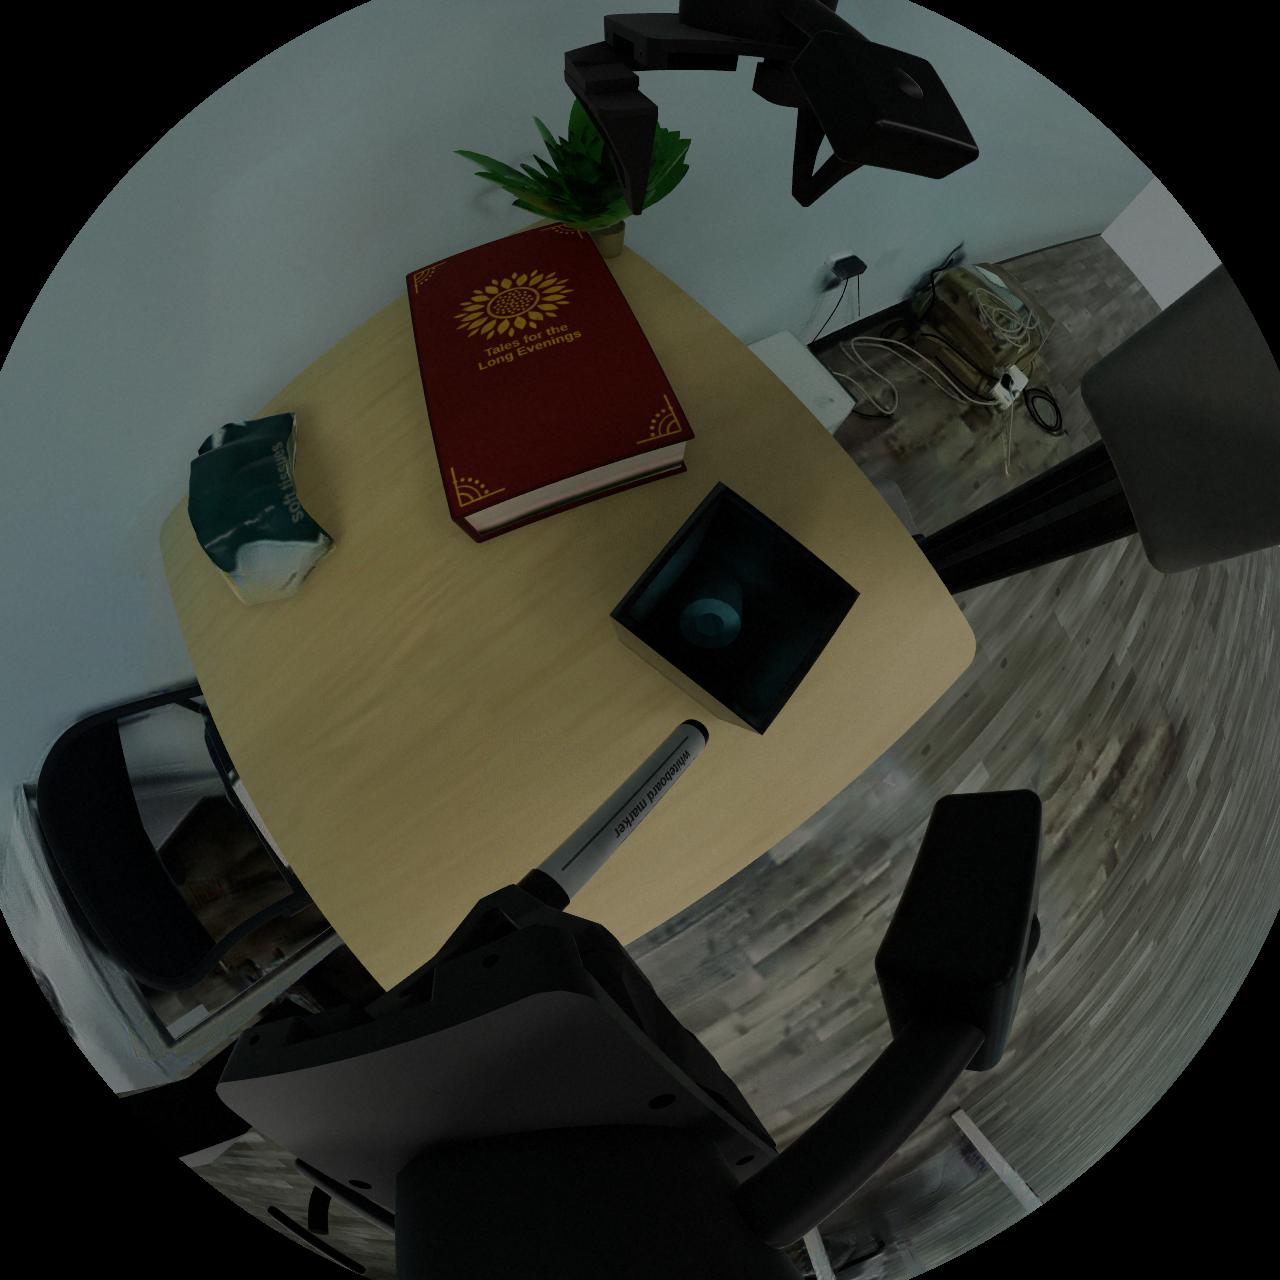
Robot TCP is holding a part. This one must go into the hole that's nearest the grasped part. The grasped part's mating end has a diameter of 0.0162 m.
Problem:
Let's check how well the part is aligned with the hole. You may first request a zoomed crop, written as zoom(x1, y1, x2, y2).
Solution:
zoom(450, 470, 830, 850)
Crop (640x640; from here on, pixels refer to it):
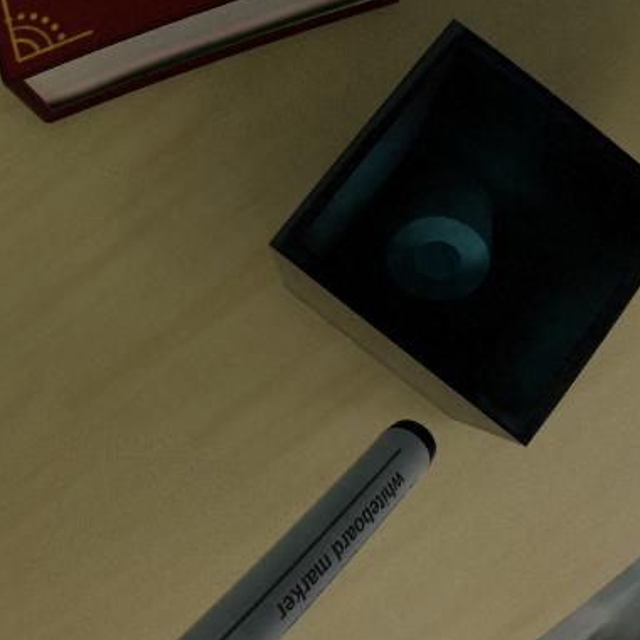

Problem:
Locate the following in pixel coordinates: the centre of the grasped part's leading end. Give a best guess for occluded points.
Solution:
(414,439)

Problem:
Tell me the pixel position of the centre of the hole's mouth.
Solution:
(438,260)

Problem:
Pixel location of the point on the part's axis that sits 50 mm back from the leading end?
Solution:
(316,549)

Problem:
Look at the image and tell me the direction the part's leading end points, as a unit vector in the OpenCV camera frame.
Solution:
[0.55, -0.39, 0.74]

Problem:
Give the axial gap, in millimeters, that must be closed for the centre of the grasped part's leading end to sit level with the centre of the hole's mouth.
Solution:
91 mm

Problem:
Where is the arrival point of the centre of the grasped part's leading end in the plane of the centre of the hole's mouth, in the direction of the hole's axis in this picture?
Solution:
(442,255)

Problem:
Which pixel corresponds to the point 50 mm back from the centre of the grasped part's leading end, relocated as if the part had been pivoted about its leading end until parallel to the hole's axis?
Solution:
(389,590)

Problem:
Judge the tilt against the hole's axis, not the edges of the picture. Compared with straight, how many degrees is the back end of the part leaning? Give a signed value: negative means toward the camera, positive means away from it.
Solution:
-8°

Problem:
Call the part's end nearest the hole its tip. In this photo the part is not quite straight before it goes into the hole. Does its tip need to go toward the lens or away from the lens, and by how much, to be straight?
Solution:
Toward the lens, 8°

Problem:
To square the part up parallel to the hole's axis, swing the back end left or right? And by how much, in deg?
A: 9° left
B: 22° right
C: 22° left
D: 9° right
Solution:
B

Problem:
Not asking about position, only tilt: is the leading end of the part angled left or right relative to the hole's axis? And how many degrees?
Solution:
right, 22°

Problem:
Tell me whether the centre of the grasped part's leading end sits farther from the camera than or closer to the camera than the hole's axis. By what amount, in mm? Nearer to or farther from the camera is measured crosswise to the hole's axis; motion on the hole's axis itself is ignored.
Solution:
closer, 3 mm

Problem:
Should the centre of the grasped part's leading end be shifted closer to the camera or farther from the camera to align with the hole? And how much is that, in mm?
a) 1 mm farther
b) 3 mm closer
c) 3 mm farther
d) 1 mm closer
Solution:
c
